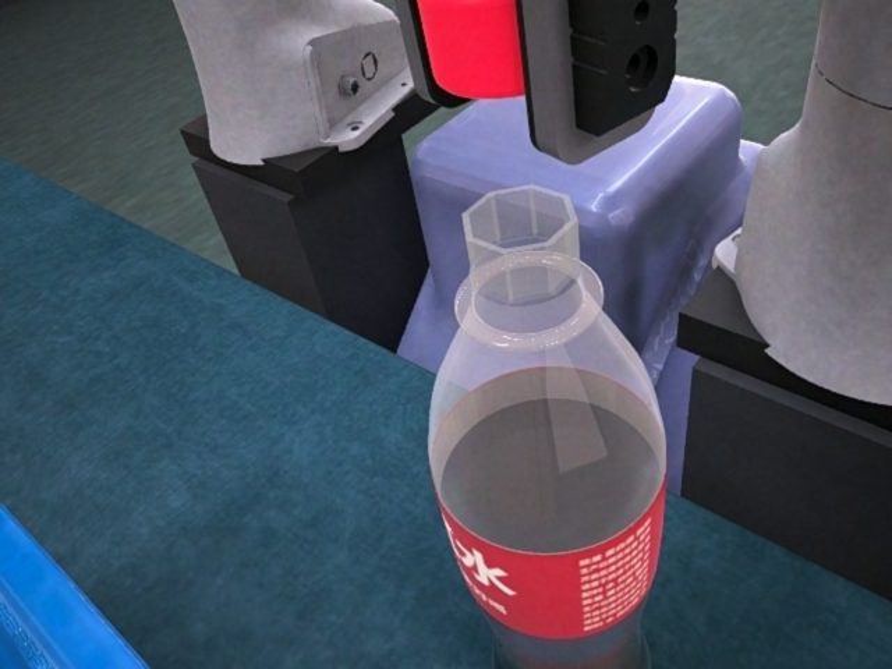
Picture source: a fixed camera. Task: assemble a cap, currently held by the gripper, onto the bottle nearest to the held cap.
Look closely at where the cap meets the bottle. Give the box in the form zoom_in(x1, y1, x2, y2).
zoom_in(290, 0, 700, 410)
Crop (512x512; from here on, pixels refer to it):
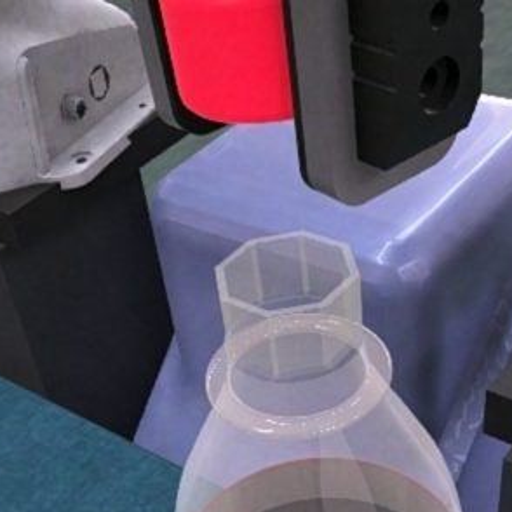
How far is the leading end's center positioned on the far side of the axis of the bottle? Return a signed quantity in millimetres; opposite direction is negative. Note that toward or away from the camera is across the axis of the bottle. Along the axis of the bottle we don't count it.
0.0
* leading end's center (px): [284, 81]
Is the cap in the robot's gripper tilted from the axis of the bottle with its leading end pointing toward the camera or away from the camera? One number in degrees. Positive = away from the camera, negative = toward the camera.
-2.9
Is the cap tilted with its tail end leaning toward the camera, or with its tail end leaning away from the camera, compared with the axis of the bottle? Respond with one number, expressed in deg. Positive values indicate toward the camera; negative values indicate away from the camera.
-2.9
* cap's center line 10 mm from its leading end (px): [274, 7]
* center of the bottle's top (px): [285, 271]
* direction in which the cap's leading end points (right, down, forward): [0.19, 0.75, 0.63]
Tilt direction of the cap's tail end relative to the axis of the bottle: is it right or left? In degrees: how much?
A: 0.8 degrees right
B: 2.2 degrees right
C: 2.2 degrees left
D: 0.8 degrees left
C
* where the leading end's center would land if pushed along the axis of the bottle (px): [302, 269]
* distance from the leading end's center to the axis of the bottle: 2.8 mm
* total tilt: 3.6 degrees
